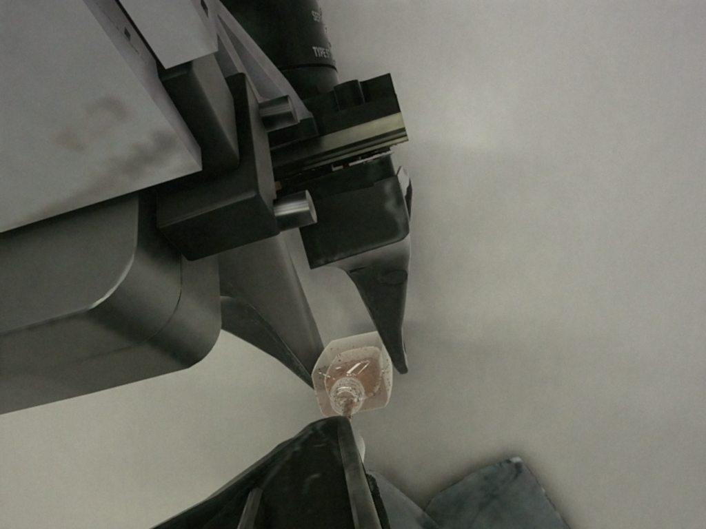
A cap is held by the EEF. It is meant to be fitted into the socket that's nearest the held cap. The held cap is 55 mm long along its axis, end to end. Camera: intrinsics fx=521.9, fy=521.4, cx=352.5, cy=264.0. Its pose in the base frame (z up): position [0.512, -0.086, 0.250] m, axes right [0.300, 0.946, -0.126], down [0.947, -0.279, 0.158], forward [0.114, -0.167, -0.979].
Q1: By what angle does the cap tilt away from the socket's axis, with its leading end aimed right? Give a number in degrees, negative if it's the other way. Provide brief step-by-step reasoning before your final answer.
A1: Leading end at (350, 401)
10 mm back along its center line: (347, 418)
If it were straight, that would be at (346, 415)
The difference has a component of 1.5 px right
At about 3.17 px/mm, that's 1.5 / 3.17 = 0.5 mm
Its back end leans asin(0.5 / 10) = 3° that way, so its leading end points left
Final answer: -3
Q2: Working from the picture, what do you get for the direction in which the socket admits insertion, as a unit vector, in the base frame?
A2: [0.00, 0.00, -1.00]
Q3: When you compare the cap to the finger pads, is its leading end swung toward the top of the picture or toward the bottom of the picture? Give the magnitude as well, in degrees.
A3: 1° down
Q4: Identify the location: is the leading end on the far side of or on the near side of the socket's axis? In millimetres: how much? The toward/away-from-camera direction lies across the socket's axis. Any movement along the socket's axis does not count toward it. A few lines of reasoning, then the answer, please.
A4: Leading end at (350, 401), socket at (345, 400)
Gap along the axis ≈ 1.3 mm
Pushed straight in, it lands at (351, 400)
Its miss has a component of 2.3 px to the near side
Scale that way ≈ 2.76 px/mm
Offset = 2.3 / 2.76 = 0.8 mm
Final answer: 0.8 mm to the near side
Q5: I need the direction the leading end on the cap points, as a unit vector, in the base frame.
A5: [-0.10, 0.01, -0.99]
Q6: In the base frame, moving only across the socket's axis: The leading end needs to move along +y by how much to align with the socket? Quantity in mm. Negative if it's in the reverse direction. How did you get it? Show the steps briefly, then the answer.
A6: Move right ≈ -1.7 mm, along [0.57, 0.82, 0.00]
Move to the far side ≈ 0.8 mm, along [0.82, -0.57, 0.00]
y: -1.7 × 0.82 + 0.8 × -0.57 = -1.8 mm
Final answer: -1.8
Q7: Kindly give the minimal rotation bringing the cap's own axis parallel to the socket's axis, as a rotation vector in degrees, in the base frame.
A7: [-1, -6, 0]
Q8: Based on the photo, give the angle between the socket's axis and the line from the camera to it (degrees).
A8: 25
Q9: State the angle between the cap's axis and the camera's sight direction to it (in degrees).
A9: 31
